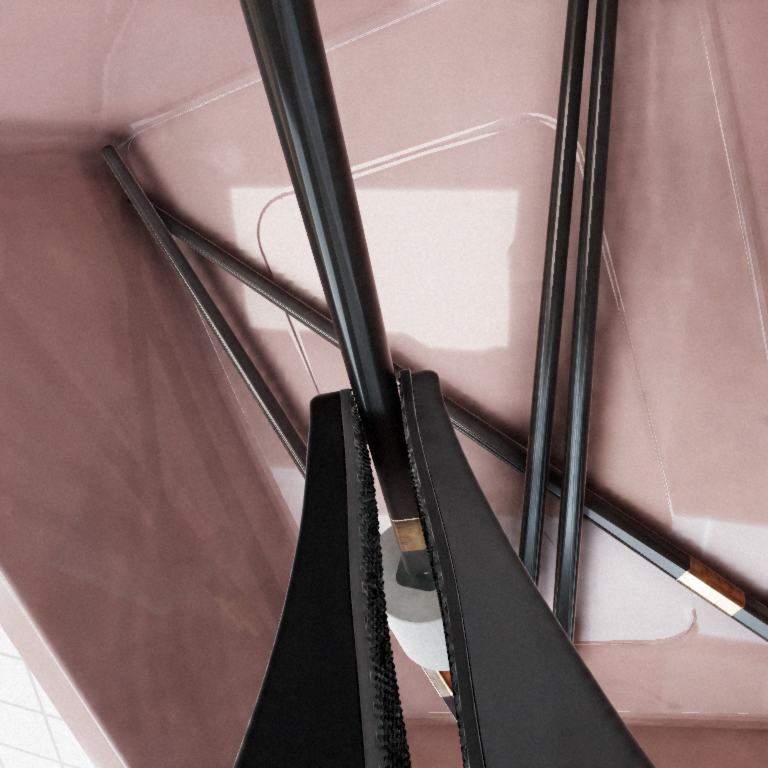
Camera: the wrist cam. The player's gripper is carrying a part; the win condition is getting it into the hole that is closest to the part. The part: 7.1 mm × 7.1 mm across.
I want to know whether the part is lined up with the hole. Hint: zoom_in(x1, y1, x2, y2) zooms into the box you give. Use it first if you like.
zoom_in(350, 510, 460, 620)
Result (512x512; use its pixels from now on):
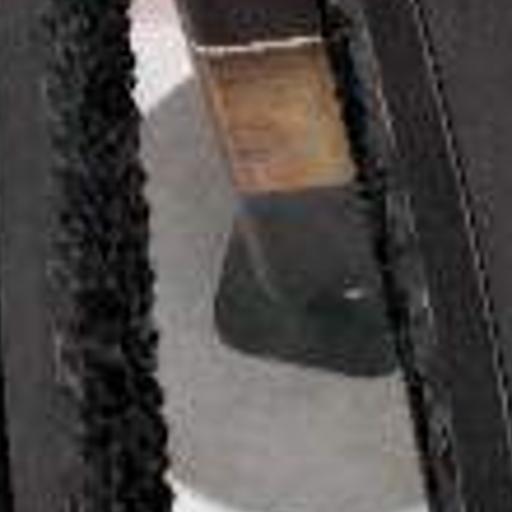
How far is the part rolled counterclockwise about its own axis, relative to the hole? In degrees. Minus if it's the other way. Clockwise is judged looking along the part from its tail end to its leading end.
19.2
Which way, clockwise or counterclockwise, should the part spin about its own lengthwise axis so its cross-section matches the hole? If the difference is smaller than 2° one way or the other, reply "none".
Clockwise
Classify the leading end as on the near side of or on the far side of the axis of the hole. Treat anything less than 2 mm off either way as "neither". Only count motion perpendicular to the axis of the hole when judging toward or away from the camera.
neither
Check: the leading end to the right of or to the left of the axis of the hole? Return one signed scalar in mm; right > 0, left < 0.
0
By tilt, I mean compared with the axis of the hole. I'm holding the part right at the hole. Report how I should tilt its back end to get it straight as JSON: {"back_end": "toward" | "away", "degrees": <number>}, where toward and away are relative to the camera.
{"back_end": "away", "degrees": 4.4}
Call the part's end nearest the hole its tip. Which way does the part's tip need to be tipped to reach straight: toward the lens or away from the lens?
Toward the lens, by 4.4°.
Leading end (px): x=320, y=235
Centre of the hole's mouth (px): x=327, y=266
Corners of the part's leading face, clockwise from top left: x=250, y=180, x=377, y=165, x=392, y=291, x=262, y=306
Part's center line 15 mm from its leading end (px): x=296, y=140
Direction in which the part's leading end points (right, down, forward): [0.12, 0.52, 0.85]
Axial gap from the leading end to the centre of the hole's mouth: 3 mm
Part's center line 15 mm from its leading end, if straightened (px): x=277, y=125
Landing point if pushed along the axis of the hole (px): x=329, y=257
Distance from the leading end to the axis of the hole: 0 mm
